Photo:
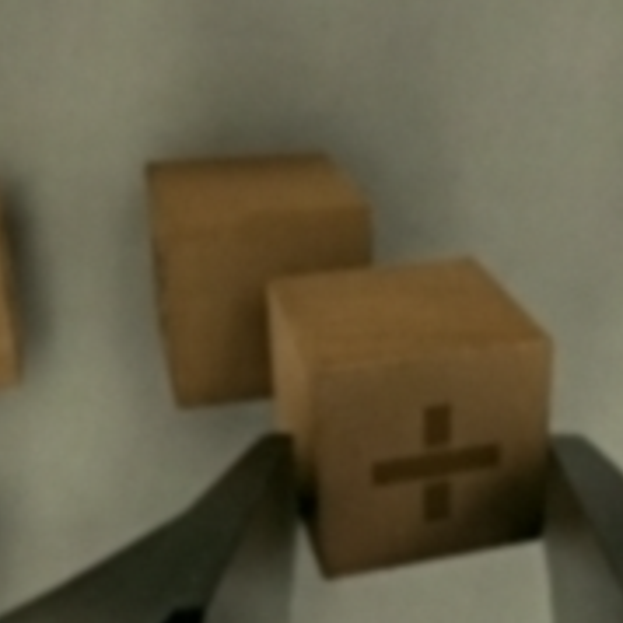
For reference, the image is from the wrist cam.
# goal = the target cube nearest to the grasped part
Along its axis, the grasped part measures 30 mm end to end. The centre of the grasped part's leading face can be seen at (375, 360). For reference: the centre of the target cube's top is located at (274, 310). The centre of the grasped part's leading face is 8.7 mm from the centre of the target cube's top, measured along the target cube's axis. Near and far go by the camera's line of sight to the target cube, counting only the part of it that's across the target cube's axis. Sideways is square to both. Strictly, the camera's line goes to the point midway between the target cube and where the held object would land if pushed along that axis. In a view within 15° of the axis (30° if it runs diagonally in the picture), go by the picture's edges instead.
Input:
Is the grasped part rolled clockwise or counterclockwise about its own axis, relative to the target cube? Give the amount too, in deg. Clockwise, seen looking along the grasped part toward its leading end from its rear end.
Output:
Counterclockwise, 2°

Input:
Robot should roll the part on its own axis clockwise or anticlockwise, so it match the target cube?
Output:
clockwise

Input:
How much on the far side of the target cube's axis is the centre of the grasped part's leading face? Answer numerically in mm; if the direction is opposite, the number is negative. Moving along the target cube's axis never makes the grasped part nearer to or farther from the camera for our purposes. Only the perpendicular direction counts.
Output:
11

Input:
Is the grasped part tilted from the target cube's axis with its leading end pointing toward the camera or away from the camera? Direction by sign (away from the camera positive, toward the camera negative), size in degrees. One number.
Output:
1

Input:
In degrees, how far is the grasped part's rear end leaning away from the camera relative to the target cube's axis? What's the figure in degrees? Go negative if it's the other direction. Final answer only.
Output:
-1

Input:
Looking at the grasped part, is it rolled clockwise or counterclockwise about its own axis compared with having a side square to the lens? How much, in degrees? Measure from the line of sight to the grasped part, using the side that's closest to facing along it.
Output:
Clockwise, 26°
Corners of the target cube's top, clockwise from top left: (160, 218), (375, 204), (373, 390), (175, 413)
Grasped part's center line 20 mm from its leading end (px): (414, 425)
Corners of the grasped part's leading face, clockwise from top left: (265, 276), (474, 253), (471, 434), (279, 464)
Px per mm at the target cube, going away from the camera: 6.2
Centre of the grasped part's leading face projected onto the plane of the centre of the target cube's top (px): (360, 336)
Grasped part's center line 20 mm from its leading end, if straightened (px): (415, 426)
